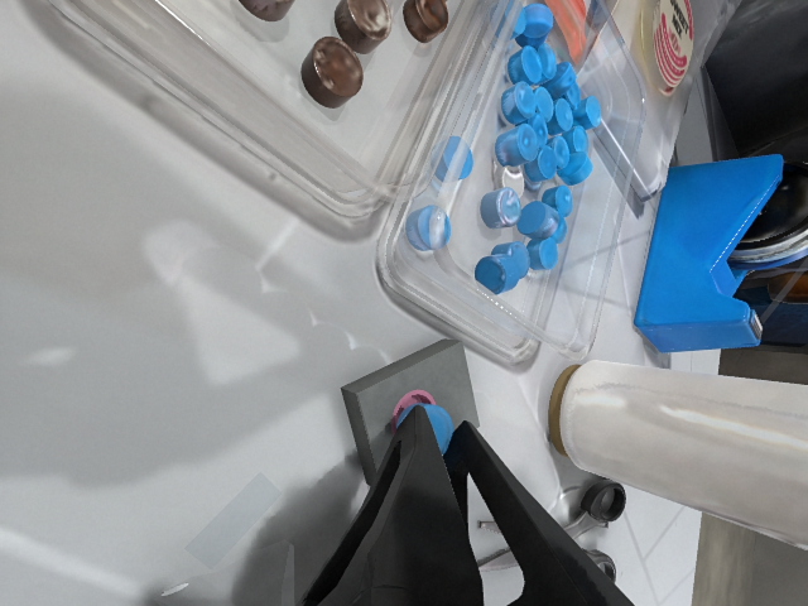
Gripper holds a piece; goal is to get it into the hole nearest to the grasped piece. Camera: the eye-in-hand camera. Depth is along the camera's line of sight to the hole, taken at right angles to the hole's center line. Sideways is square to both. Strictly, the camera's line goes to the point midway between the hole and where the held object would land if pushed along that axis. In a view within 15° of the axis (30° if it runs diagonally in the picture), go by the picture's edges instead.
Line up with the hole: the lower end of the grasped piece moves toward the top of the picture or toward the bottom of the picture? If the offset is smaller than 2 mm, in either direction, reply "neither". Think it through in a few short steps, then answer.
Leading end at [417, 427], hole at [415, 419]
Gap along the axis ≈ 2.9 mm
Pushed straight in, it lands at [413, 425]
Its miss has a component of 6.6 px toward the bottom of the picture
Scale that way ≈ 2.56 px/mm
Offset = 6.6 / 2.56 = 2.6 mm
=> Up

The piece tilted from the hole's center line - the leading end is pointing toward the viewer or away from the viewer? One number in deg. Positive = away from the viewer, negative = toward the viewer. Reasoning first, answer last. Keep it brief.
If it were straight, the piece would be seen about 43° from end-on
It's seen about 27° from end-on
Its tail end leans 43 - 27 = 16° toward the viewer, so its leading end points away from the viewer
=> 16

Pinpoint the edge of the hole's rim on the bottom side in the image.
[406, 443]

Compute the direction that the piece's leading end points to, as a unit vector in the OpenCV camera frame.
[-0.39, 0.16, 0.91]

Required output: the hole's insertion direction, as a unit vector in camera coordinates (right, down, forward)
[-0.60, 0.00, 0.80]
